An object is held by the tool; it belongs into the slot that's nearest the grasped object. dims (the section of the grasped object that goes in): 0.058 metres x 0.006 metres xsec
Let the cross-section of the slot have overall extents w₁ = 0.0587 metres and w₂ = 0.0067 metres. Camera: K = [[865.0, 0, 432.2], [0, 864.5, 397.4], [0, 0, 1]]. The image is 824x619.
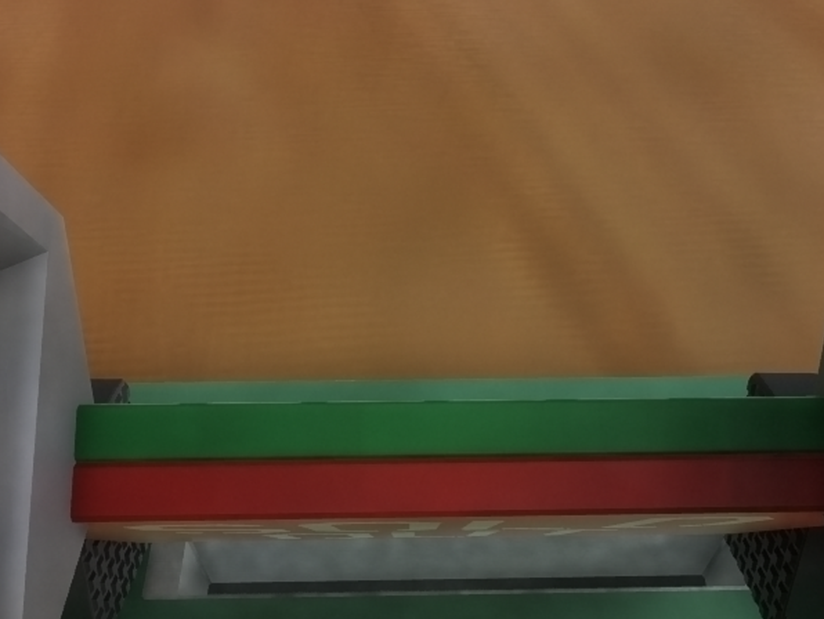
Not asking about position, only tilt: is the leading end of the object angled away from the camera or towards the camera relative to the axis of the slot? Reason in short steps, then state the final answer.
If it were straight, the object would be seen about 29° from end-on
It's seen about 4° from end-on
Its back end leans 29 - 4 = 25° towards the camera, so its leading end points away from the camera
Answer: Away
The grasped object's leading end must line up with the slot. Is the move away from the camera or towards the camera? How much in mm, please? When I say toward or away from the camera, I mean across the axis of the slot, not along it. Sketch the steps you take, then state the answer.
Leading end at (437, 507), slot at (463, 560)
Gap along the axis ≈ 8.4 mm
Pushed straight in, it lands at (435, 545)
Its miss has a component of 12.9 px away from the camera
Scale that way ≈ 8.63 px/mm
Offset = 12.9 / 8.63 = 1.5 mm
Answer: Towards, 1.5 mm
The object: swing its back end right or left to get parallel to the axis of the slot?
Left
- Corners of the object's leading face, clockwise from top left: (141, 480), (726, 473), (731, 533), (138, 542)
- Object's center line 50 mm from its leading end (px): (473, 434)
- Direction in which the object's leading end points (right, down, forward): [-0.02, 0.19, 0.98]
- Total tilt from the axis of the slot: 26 degrees
